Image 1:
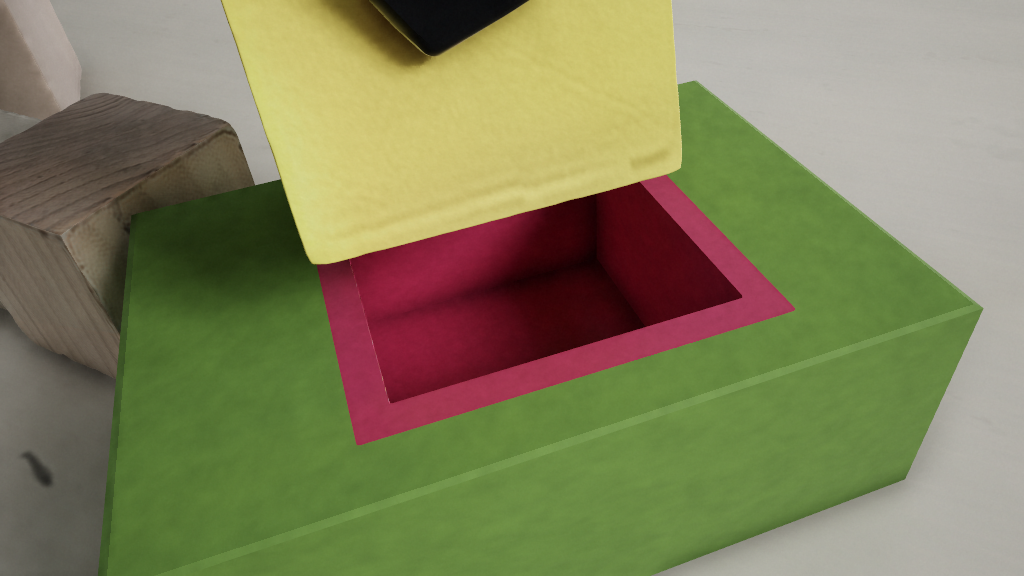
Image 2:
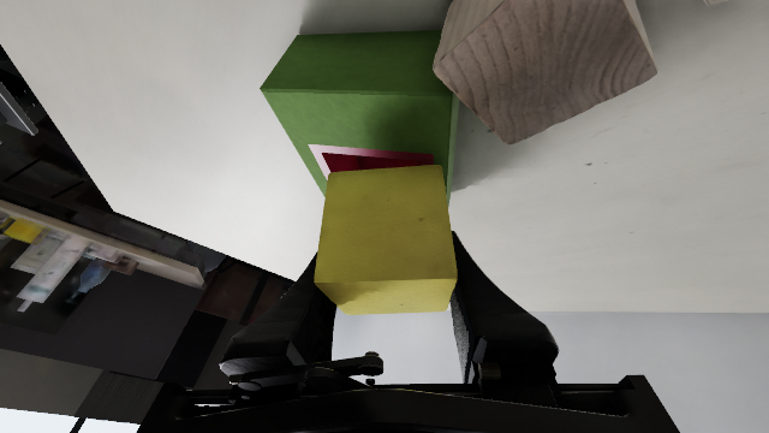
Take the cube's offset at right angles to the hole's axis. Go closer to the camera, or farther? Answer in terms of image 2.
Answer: Farther.

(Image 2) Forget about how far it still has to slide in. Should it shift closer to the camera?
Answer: No

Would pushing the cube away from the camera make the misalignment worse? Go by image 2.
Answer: No

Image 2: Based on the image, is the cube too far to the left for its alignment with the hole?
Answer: No

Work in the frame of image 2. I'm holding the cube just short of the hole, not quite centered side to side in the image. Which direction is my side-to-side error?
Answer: Rightward.

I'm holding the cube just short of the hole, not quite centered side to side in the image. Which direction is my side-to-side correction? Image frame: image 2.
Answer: Leftward.

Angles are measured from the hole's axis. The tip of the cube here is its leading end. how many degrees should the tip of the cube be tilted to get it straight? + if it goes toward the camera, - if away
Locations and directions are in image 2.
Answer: +6°

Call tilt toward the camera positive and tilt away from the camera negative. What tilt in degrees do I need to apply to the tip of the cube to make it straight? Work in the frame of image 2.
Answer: +6°

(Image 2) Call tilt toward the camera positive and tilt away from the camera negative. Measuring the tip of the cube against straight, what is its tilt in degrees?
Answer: -6°

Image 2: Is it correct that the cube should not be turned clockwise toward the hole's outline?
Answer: Yes

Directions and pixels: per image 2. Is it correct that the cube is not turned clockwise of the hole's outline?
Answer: No

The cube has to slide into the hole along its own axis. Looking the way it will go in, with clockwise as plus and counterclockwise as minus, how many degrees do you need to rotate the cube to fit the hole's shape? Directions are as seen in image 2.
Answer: -2°

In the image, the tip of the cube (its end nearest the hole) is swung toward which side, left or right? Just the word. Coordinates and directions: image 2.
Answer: left

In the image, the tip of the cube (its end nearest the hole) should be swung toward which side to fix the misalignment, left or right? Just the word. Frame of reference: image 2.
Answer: right

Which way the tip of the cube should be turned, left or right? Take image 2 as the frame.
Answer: It should be turned to the right.
